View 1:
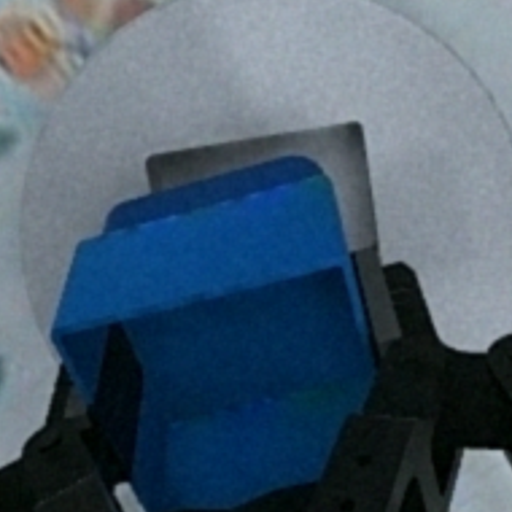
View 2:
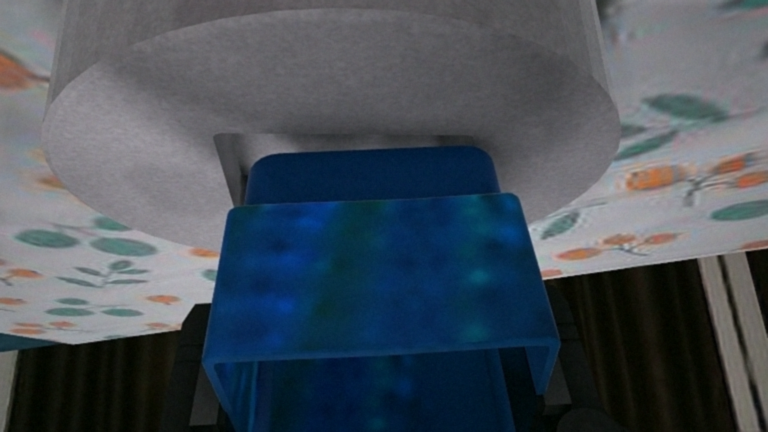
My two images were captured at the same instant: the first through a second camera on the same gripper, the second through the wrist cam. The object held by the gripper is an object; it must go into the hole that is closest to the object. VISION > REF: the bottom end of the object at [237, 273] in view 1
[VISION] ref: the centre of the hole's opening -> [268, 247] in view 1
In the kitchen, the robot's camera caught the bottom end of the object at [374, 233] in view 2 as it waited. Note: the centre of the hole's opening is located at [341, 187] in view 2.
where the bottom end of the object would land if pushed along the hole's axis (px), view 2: [372, 182]
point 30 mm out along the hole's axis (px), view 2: [344, 294]
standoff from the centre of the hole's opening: 14.6 mm
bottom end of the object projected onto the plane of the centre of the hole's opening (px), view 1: [242, 263]
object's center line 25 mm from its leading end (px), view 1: [238, 328]
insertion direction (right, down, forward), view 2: [-0.05, -0.94, 0.35]
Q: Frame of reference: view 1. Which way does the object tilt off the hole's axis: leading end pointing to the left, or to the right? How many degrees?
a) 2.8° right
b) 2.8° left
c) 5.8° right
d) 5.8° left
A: d
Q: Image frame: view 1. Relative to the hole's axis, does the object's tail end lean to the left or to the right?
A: right
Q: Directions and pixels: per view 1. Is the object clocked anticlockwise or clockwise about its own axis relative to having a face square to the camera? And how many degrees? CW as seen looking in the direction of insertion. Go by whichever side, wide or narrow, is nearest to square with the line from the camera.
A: 15.9° anticlockwise
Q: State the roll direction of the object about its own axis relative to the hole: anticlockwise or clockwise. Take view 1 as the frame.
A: anticlockwise
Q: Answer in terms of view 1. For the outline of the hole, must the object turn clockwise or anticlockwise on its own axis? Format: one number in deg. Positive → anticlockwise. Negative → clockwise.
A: -6.2
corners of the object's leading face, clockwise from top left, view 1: [94, 209], [317, 146], [367, 331], [170, 379]
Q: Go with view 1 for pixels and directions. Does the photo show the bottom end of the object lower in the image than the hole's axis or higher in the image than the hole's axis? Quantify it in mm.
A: 4.8 mm lower
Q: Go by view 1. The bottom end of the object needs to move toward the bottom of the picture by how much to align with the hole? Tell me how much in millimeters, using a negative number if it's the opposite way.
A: -4.8
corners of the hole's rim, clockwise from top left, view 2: [210, 132], [478, 135], [430, 224], [239, 225]
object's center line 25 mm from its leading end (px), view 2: [378, 312]
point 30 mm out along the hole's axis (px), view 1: [261, 266]
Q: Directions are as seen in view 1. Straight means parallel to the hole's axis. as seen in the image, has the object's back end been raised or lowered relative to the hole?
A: it's been lowered.
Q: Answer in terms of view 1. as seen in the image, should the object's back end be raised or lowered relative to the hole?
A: it should be raised.
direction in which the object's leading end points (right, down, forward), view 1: [-0.02, -0.53, 0.85]
